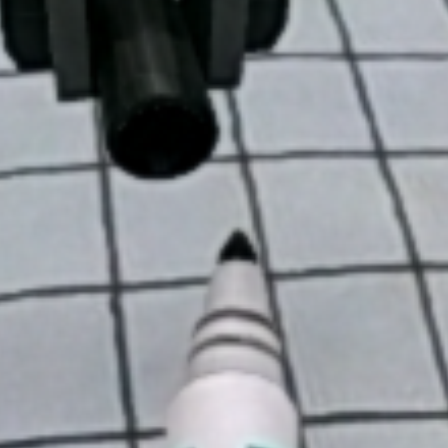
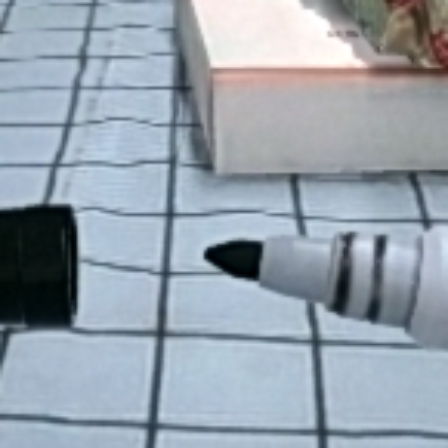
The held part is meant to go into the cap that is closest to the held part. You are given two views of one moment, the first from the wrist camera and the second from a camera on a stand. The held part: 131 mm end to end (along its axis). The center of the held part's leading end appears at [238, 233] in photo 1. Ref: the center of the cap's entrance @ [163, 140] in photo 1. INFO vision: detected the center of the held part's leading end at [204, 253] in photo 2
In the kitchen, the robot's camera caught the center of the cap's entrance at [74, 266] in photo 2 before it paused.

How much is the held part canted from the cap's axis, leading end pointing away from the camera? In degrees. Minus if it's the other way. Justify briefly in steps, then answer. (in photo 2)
If it were straight, the held part would be seen about 92° from end-on
It's seen about 85° from end-on
Its back end leans 92 - 85 = 7° towards the camera, so its leading end points away from the camera
So: +7
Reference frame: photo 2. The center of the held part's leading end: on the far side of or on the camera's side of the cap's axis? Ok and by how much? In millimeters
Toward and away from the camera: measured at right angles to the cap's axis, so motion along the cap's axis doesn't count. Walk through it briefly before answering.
Photo 2: leading end at [204, 253], cap at [74, 266]
Photo 1: leading end at [238, 233], cap at [163, 140]
Let g be the gap along the axis, d the offset away from photo 2's camera, and s the offset downward in photo 2
s ≈ -1.5 mm
In photo 2 it looks 18.0 mm out along the axis: 1.0 g + 0.08 d = 18.0
In photo 1 it looks 7.2 mm across the axis (right is positive): 0.75 d - 0.66 s = 7.2
Solving: g = 17.3 mm, d = 8.3 mm
So: 8.3 mm to the far side
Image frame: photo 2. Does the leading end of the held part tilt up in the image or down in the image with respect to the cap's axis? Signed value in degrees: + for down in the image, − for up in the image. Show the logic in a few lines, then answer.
Leading end at [204, 253]
30 mm back along its center line: [419, 285]
If it were straight, that would be at [416, 250]
The difference has a component of 34.5 px down in the image
At about 7.54 px/mm, that's 34.5 / 7.54 = 4.6 mm
Its back end leans asin(4.6 / 30) = 9° that way, so its leading end points up in the image
So: -9
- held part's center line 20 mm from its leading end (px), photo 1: [235, 346]
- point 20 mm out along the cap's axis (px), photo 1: [183, 233]
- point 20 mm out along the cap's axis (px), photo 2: [227, 264]
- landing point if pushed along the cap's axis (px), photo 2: [79, 255]
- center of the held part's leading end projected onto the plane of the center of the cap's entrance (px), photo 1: [218, 153]
